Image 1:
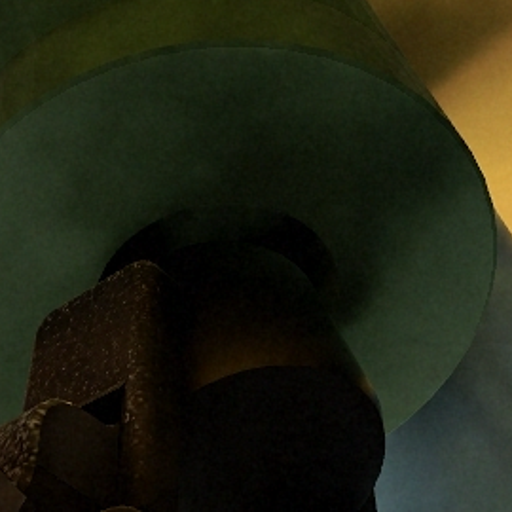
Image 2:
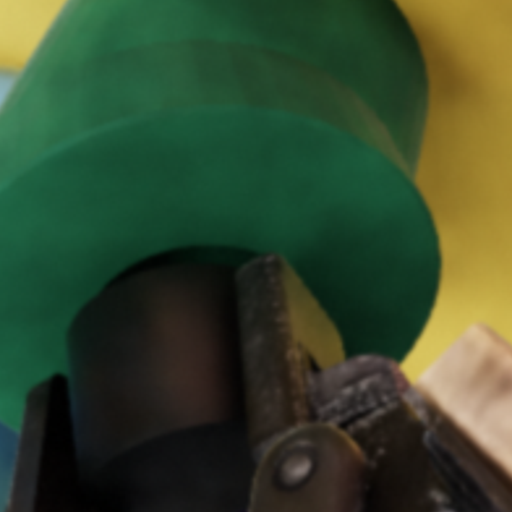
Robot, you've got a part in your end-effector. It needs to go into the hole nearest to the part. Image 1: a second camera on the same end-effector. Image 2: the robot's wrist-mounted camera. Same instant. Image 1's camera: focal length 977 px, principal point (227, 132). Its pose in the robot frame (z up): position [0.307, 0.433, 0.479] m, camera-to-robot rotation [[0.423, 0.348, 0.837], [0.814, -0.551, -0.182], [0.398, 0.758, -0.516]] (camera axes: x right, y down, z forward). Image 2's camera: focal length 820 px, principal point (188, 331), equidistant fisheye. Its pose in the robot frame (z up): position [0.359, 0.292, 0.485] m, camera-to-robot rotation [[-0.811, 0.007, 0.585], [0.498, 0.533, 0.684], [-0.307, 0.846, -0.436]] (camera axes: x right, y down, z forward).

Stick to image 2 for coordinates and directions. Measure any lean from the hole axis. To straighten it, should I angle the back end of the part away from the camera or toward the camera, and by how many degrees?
Toward the camera, 8 degrees

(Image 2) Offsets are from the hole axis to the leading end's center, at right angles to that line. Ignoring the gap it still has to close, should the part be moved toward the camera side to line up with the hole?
No

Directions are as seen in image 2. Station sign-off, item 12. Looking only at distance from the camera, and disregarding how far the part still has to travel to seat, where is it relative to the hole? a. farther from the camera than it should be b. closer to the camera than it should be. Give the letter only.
b

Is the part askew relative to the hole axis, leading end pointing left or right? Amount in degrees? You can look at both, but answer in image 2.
left, 3°
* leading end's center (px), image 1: (206, 345)
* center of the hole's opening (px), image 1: (218, 306)
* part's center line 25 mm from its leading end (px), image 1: (253, 462)
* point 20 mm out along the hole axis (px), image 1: (238, 401)
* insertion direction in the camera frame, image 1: [-0.15, -0.50, 0.86]
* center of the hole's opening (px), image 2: (195, 326)
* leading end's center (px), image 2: (175, 334)
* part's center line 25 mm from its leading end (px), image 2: (204, 467)
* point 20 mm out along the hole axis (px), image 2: (211, 419)
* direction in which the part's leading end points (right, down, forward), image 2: [-0.19, -0.81, 0.56]
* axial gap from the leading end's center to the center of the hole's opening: 4 mm
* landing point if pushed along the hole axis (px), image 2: (172, 318)
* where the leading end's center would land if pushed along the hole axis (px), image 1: (203, 329)
